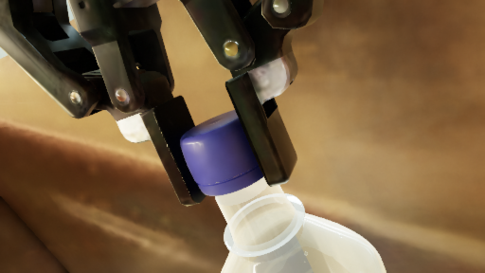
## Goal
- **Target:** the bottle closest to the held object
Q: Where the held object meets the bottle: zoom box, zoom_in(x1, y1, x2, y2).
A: zoom_in(170, 90, 310, 230)
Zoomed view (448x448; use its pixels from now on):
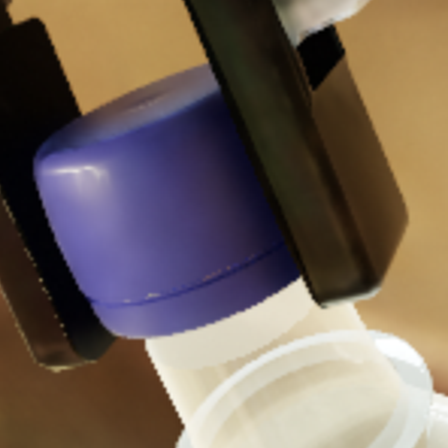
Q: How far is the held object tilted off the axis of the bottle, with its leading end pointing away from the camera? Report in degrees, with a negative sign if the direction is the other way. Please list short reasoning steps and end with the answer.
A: If it were straight, the held object would be seen about 63° from end-on
It's seen about 72° from end-on
Its top leans 72 - 63 = 9° further from the camera, so its leading end points nearer to the camera
So: -9
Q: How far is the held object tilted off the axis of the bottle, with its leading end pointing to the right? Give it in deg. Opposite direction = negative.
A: -4
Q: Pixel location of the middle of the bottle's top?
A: (236, 301)
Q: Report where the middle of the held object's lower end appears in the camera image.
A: (221, 275)
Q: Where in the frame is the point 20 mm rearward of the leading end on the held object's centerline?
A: (152, 117)
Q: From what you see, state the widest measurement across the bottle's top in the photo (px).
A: 202 px
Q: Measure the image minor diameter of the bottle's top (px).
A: 97 px
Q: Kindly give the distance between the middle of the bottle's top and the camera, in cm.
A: 13.8 cm
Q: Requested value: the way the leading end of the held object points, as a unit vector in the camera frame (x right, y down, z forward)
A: [0.38, 0.90, 0.22]
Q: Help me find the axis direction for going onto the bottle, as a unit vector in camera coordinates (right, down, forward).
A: [0.41, 0.83, 0.37]
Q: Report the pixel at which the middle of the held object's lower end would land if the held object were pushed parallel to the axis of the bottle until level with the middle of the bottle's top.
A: (231, 295)
